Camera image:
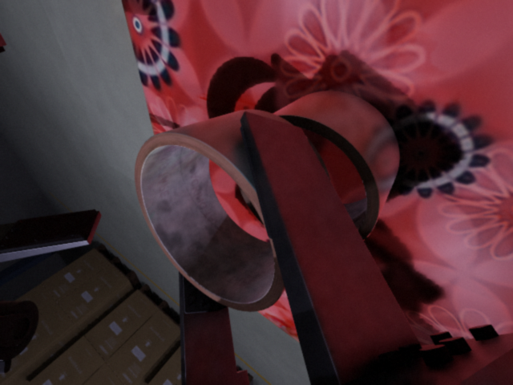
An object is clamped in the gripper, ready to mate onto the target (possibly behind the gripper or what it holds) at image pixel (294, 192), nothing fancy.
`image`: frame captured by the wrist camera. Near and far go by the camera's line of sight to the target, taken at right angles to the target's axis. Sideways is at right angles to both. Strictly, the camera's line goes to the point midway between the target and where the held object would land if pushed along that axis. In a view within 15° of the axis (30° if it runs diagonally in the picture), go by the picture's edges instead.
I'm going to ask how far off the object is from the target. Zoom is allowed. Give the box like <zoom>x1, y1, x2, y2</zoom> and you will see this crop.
<zoom>130, 0, 430, 300</zoom>
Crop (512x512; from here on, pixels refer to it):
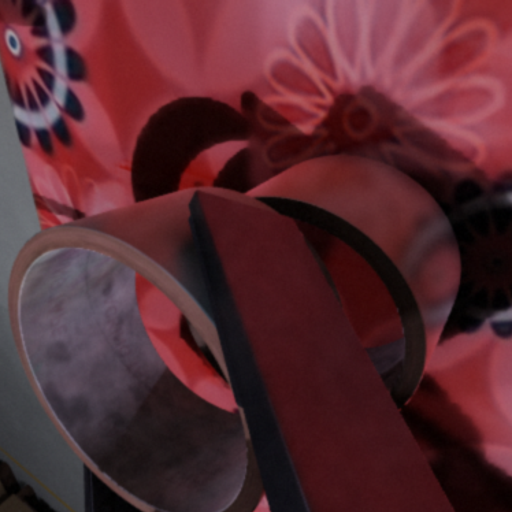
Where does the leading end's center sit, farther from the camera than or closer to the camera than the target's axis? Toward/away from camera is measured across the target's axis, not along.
Farther
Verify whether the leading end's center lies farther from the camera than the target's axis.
Yes
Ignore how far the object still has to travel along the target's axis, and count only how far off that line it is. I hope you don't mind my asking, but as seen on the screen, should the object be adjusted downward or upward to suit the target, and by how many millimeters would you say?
Downward, 16.4 mm
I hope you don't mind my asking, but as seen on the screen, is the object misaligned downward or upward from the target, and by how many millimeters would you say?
Upward, 16.4 mm
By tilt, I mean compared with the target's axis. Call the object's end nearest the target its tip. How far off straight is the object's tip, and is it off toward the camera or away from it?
6°, away from the camera
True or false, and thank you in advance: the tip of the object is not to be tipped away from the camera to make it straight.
True
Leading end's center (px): x=219, y=320
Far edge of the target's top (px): x=222, y=379
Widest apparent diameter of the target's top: 275 px
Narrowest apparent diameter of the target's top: 204 px
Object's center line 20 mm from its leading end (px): x=182, y=347
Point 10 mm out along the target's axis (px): x=266, y=345
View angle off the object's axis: 43°
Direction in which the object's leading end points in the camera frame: [0.56, -0.42, 0.72]
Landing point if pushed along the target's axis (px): x=234, y=307
